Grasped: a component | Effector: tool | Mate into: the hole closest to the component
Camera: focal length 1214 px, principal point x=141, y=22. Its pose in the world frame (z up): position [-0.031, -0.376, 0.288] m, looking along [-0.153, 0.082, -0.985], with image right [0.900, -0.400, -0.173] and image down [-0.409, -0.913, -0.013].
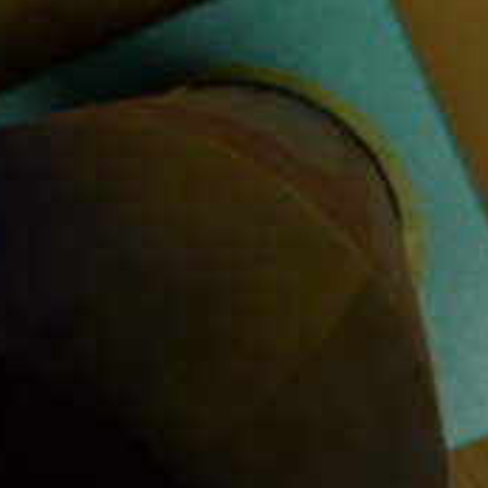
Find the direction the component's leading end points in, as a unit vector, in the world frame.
[0.00, -0.02, -1.00]

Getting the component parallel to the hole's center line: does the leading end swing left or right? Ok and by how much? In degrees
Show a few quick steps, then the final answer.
Leading end at x=234, y=248
50 mm back along its center line: x=201, y=297
If it were straight, that would be at x=203, y=302
The difference has a component of 2.4 px left
At about 6.25 px/mm, that's 2.4 / 6.25 = 0.4 mm
Its tail end leans asin(0.4 / 50) = 0° that way
Answer: 0°

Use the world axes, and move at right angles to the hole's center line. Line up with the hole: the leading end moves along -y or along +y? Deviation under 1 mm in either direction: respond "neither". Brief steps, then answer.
Move right ≈ -0.9 mm, along [0.91, -0.41, 0.00]
Move down in the image ≈ 1.0 mm, along [-0.41, -0.91, 0.00]
y: -0.9 × -0.41 + 1.0 × -0.91 = -0.5 mm
Answer: neither

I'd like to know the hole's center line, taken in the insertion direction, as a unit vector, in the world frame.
[0.00, 0.00, -1.00]

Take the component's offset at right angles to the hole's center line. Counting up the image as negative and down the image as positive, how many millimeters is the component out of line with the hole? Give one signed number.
-1.0 mm

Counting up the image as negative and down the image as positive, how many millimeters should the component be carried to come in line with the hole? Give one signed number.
+1.0 mm

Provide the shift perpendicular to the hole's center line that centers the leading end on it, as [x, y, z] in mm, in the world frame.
[-1.2, -0.6, 0.0]
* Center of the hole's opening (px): x=232, y=249
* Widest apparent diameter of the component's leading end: 332 px
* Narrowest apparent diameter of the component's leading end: 319 px
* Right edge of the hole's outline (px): x=406, y=254
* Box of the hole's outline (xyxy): [68, 81, 404, 419]
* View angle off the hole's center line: 11°
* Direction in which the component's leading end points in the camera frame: [0.18, 0.03, 0.98]
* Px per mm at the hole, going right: 4.9

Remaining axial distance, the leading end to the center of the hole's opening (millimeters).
Unclear from nearly end-on: about 0 to 25 mm. A side view would settle it.
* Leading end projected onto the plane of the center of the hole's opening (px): x=236, y=244
